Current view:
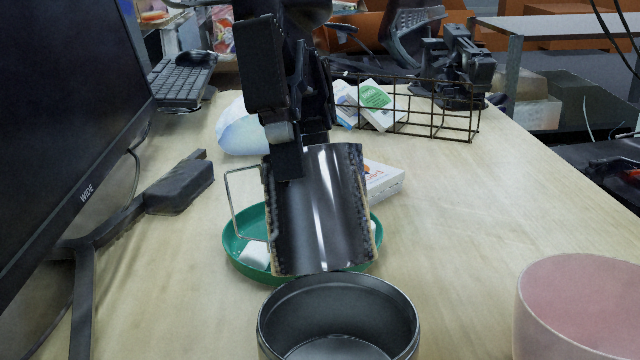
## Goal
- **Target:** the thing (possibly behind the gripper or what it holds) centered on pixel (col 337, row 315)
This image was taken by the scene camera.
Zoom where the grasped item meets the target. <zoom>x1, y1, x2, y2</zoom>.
<zoom>180, 20, 510, 350</zoom>
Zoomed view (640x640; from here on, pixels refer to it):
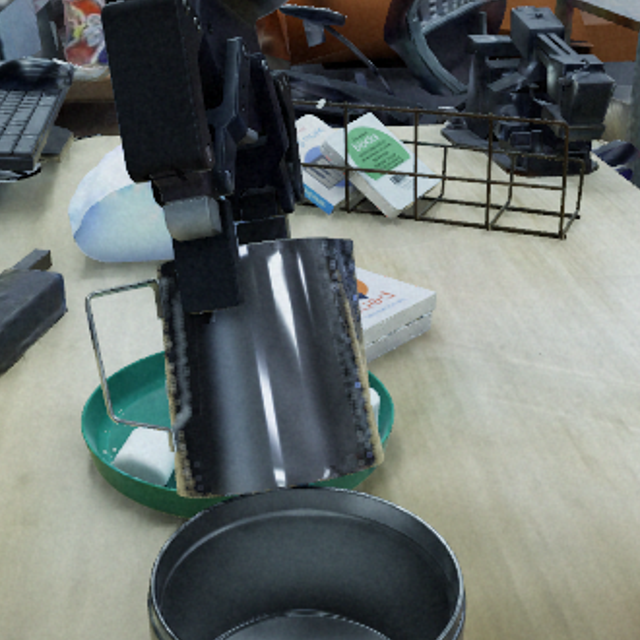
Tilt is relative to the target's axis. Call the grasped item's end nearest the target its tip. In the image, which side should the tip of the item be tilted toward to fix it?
Left
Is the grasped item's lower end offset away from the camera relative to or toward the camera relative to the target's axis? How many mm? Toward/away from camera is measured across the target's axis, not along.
Away, 29.9 mm
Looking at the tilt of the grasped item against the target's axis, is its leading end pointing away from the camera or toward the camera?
Toward
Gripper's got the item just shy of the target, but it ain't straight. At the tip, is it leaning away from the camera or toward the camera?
Toward
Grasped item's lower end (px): (281, 475)
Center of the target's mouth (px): (305, 572)
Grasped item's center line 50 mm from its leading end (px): (259, 346)
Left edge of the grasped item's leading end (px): (178, 492)
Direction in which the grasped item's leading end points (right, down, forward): [0.16, 0.99, -0.04]
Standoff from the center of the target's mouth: 22.1 mm
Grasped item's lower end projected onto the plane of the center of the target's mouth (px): (281, 523)
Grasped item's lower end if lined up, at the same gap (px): (305, 522)
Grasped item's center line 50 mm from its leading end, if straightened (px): (279, 358)
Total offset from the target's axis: 31.2 mm
